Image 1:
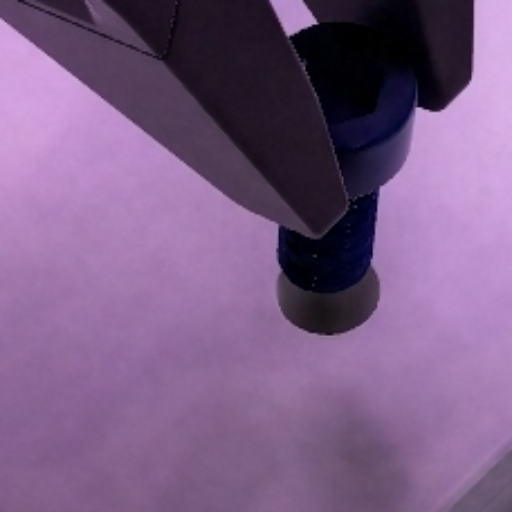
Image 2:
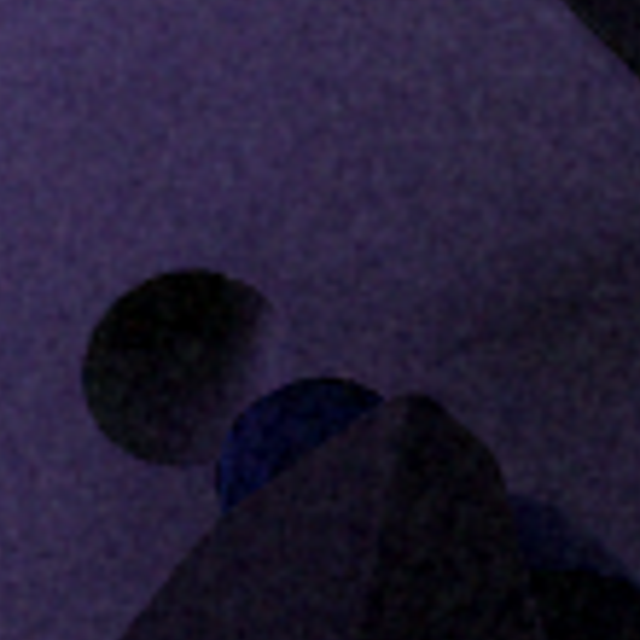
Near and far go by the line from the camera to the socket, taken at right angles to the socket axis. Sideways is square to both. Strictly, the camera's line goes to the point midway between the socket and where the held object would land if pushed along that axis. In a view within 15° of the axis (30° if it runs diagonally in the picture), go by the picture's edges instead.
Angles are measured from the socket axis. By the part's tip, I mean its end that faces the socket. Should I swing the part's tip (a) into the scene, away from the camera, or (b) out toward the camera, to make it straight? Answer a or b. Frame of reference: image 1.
b
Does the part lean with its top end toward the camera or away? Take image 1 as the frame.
toward
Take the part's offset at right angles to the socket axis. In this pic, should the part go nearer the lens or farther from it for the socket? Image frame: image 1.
Farther
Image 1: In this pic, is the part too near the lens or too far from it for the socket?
Too near
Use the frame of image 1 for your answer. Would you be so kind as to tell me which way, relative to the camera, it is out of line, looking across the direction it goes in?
Toward the camera
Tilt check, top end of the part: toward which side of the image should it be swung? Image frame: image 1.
Left
